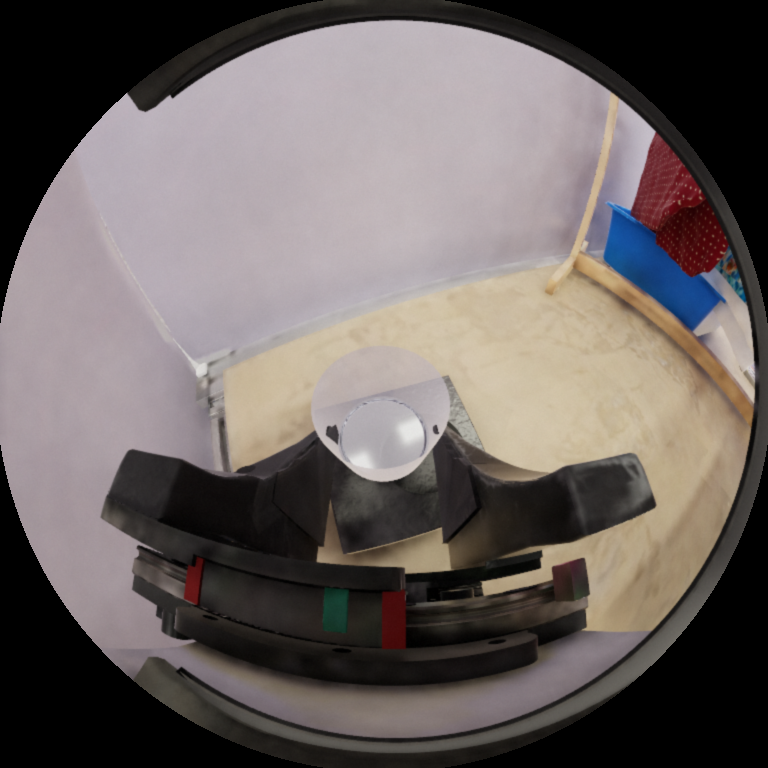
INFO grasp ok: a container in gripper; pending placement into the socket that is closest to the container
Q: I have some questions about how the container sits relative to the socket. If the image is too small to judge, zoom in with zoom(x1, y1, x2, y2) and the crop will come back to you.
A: zoom(270, 330, 540, 600)
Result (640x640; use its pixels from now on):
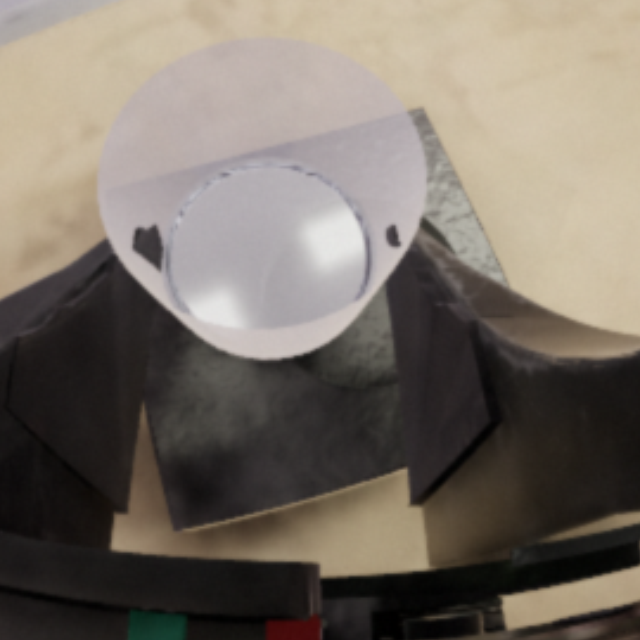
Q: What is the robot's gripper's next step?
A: Tilt the container's top 3° away from the viewer, pivoting on its leading end. Shift the container 0.0251 m to the right. Then push it straight in.
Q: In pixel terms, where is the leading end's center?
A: (268, 254)
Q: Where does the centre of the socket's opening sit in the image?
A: (364, 287)
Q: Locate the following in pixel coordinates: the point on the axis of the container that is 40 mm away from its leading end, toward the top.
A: (261, 179)
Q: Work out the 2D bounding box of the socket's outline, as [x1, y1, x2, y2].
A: [261, 197, 464, 388]
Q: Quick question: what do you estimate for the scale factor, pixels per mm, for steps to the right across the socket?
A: 3.7
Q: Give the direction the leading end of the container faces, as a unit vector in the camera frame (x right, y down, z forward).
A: [0.03, 0.53, 0.85]
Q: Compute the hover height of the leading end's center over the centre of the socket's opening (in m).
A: 0.0188 m
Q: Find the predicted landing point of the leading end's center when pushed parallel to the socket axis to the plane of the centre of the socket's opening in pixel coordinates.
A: (271, 281)
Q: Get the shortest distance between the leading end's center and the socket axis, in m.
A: 0.0251 m
